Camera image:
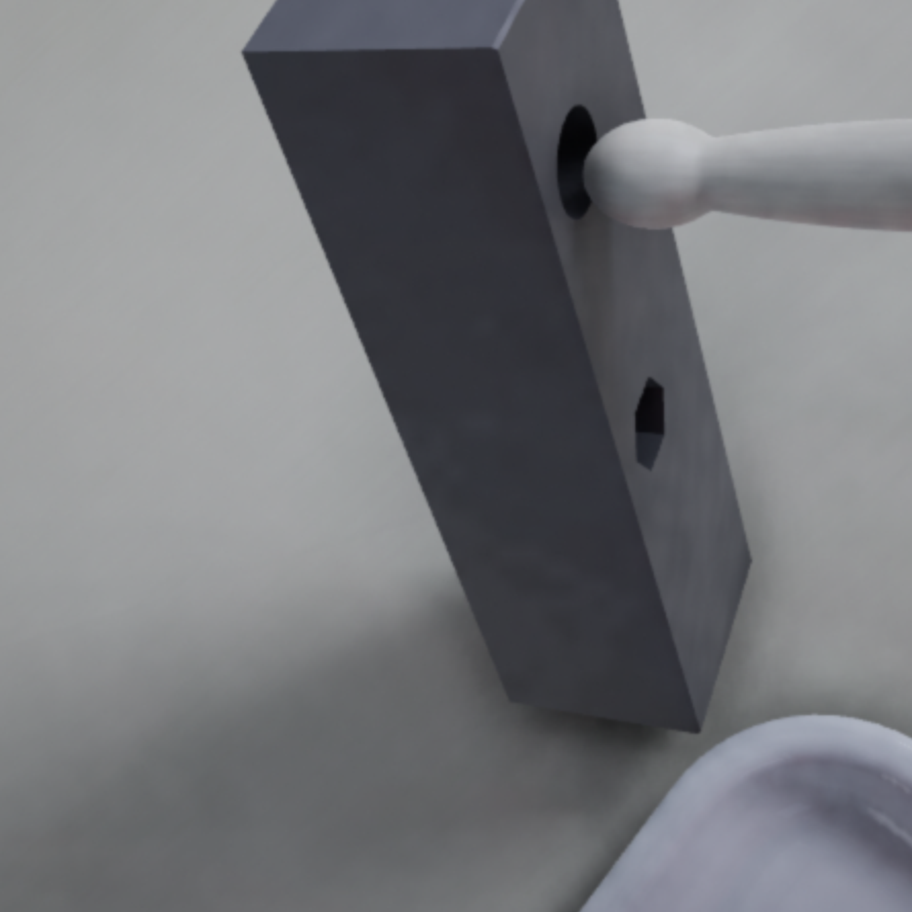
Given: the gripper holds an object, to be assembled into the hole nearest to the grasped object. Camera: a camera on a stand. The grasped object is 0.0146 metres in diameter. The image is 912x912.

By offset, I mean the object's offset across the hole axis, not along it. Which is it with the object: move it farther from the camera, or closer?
Move it closer to the camera, 2.6 mm.
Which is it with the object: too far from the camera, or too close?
Too far from the camera, 2.6 mm.
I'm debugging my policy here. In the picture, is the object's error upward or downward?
Downward
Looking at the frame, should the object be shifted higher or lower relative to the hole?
Higher
